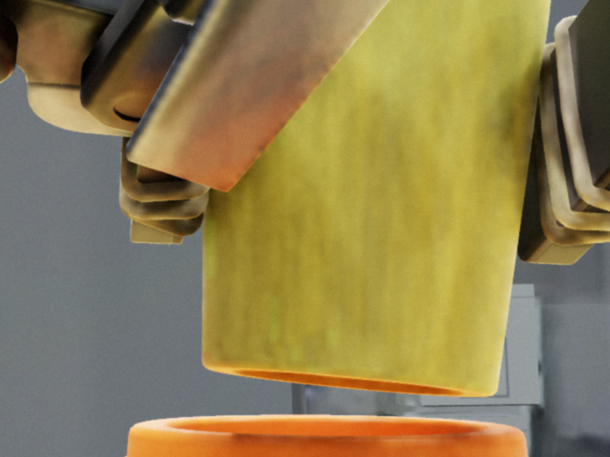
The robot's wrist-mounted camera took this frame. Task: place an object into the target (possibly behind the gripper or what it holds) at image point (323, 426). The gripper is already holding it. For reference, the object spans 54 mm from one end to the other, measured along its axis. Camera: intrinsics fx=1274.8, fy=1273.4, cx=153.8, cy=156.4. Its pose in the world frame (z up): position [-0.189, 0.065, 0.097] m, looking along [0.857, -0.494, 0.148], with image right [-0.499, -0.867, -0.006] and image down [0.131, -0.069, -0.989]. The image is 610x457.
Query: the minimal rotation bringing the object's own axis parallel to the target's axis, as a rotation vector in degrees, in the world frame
[-7, 0, 0]
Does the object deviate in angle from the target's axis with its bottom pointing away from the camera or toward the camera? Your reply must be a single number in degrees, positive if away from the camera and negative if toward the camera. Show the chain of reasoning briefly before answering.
Bottom at [346, 383]
30 mm back along its center line: [363, 148]
If it were straight, that would be at [339, 144]
The difference has a component of 2.5 px away from the camera
At about 1.2 px/mm, that's 2.5 / 1.2 = 2.1 mm
Its top leans asin(2.1 / 30) = 4° that way, so its bottom points toward the camera
So: -4
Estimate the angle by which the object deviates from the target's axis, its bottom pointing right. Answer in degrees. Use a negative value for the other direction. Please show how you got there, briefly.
Bottom at [346, 383]
30 mm back along its center line: [363, 148]
If it were straight, that would be at [339, 144]
The difference has a component of 23.5 px right
At about 7.89 px/mm, that's 23.5 / 7.89 = 3.0 mm
Its top leans asin(3.0 / 30) = 6° that way, so its bottom points left
So: -6
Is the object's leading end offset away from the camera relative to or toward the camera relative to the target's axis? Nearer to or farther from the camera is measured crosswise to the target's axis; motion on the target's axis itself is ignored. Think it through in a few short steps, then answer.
Bottom at [346, 383], target at [323, 426]
Gap along the axis ≈ 5.5 mm
Pushed straight in, it lands at [347, 428]
Its miss has a component of 2.2 px toward the camera
Scale that way ≈ 0.5 px/mm
Offset = 2.2 / 0.5 = 4.4 mm
So: toward
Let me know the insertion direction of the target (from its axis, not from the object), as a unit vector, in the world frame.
[0.00, 0.00, -1.00]
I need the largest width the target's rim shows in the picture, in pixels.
311 px
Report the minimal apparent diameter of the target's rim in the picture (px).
20 px
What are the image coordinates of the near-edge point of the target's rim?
[322, 437]
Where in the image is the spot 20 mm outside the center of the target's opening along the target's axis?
[319, 268]
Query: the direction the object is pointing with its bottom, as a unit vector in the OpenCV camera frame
[-0.10, 0.97, -0.20]
